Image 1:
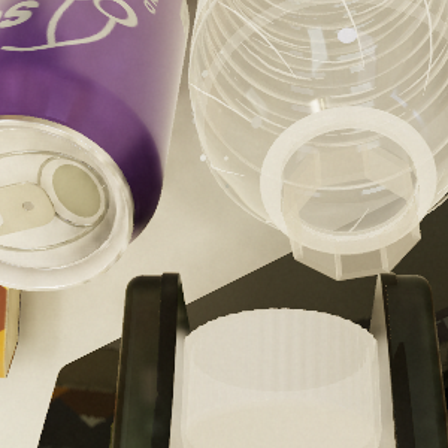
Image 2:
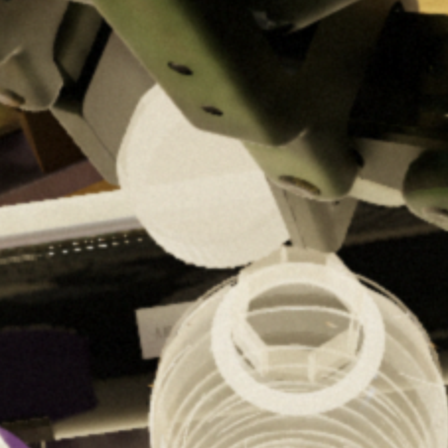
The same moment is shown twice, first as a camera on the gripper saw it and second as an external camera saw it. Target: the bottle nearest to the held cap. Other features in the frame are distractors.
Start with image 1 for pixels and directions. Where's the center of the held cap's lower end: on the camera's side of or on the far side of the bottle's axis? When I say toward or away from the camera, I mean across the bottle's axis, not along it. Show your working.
Image 1: leading end at [280, 355], bottle at [353, 228]
Image 2: leading end at [224, 179], bottle at [298, 300]
Let g be the gap along the axis, d the offset away from image 1's camera, and s the offset to the right in image 1
s ≈ -12.5 mm
In image 1 it looks 17.3 mm out along the axis: 0.61 g + 0.79 d + 0.05 s = 17.3
In image 2 it looks 19.1 mm out along the axis: 0.51 g - 0.82 d - 0.25 s = 19.1
Solving: g = 30.2 mm, d = -0.7 mm
=> camera's side
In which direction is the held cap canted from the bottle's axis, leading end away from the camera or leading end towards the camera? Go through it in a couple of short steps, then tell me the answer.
If it were straight, the held cap would be seen about 45° from end-on
It's seen about 64° from end-on
Its rear end leans 64 - 45 = 19° away from the camera, so its leading end points towards the camera
=> towards
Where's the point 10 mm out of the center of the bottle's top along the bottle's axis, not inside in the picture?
[357, 266]
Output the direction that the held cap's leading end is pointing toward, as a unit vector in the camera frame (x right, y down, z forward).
[-0.02, -0.83, 0.56]
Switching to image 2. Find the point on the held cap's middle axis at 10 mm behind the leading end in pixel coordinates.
[212, 159]
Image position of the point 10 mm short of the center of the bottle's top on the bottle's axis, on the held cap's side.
[298, 270]
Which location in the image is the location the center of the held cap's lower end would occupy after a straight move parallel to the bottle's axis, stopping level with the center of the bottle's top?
[232, 279]
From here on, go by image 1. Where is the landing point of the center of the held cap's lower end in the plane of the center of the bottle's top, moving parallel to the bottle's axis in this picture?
[280, 228]
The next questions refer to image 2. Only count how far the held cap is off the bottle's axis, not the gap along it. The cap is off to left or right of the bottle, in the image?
Left
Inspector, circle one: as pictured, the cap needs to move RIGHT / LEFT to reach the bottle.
Right
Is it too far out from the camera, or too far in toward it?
Too far out from the camera, 5.0 mm.
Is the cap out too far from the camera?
Yes
